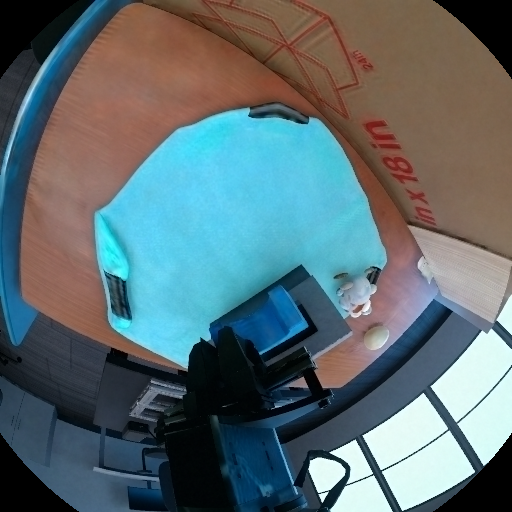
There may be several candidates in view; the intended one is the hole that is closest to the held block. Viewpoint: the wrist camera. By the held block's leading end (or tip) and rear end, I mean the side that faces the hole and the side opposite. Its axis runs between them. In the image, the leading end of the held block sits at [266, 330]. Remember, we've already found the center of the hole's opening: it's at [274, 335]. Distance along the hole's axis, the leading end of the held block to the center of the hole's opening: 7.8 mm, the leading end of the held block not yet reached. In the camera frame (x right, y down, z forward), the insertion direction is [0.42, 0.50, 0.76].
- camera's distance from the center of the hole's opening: 17.1 cm
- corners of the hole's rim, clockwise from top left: [236, 337], [298, 298], [318, 330], [249, 370]
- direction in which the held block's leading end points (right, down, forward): [0.34, 0.42, 0.84]
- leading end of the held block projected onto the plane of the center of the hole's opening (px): [269, 332]
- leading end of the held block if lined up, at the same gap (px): [271, 333]
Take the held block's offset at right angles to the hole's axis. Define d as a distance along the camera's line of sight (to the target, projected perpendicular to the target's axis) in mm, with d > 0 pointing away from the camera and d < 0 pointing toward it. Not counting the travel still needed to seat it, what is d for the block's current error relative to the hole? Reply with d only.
4.8
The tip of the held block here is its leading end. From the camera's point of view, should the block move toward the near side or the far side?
Toward the near side.
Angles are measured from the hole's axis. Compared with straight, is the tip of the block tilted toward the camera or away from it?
The tip is tilted 7° away from the camera.
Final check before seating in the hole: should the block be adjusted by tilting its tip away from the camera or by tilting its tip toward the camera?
It should be adjusted by tilting its tip 7° toward the camera.
